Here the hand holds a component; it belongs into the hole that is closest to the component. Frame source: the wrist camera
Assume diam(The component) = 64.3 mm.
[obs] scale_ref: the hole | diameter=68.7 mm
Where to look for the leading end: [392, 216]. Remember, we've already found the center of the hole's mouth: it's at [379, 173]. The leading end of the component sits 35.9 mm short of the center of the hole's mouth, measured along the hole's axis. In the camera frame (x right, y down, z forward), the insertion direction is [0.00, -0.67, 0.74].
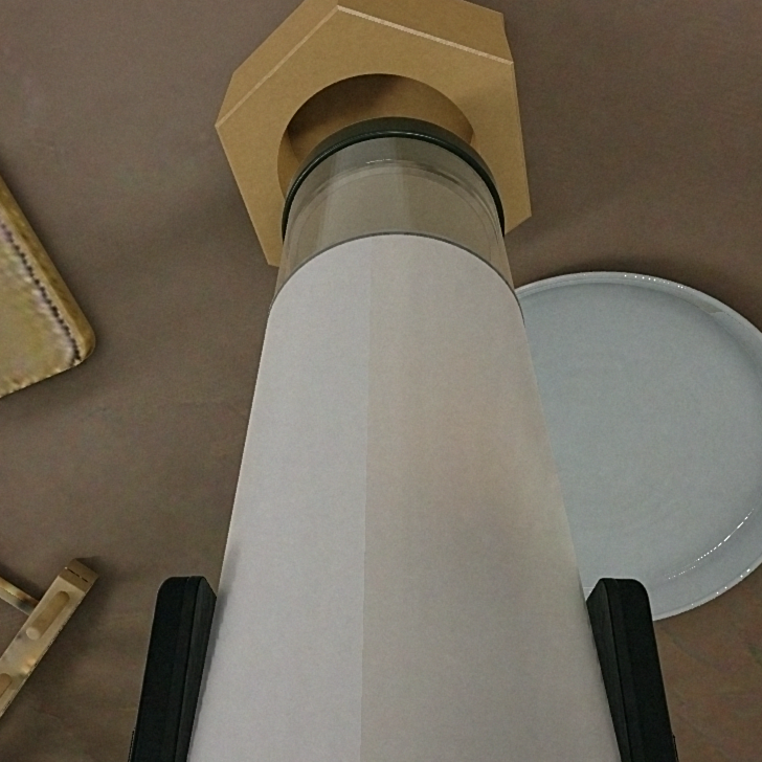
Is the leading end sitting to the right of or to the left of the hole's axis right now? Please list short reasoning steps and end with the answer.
Leading end at [392, 216], hole at [379, 173]
Gap along the axis ≈ 35.9 mm
Pushed straight in, it lands at [392, 158]
Its miss has a component of 12.9 px to the right
Scale that way ≈ 2.98 px/mm
Offset = 12.9 / 2.98 = 4.3 mm
=> Right
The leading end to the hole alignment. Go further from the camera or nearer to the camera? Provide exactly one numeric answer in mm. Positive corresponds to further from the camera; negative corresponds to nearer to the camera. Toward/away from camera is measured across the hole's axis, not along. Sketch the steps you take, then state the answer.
Leading end at [392, 216], hole at [379, 173]
Gap along the axis ≈ 35.9 mm
Pushed straight in, it lands at [392, 158]
Its miss has a component of 14.7 px nearer to the camera
Scale that way ≈ 2.7 px/mm
Offset = 14.7 / 2.7 = 5.4 mm
=> 5.4
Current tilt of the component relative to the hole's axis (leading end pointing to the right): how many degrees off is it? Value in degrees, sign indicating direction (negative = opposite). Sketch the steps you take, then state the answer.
Leading end at [392, 216]
50 mm back along its center line: [394, 314]
If it were straight, that would be at [393, 321]
The difference has a component of 1.0 px to the right
At about 3.95 px/mm, that's 1.0 / 3.95 = 0.3 mm
Its back end leans asin(0.3 / 50) = 0° that way
=> 0
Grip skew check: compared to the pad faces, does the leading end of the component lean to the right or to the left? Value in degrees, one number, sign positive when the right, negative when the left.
-1
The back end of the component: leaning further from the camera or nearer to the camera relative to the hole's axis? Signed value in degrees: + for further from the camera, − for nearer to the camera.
-3
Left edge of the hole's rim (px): [277, 172]
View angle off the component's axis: 29°
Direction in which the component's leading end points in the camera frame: [0.00, -0.63, 0.78]
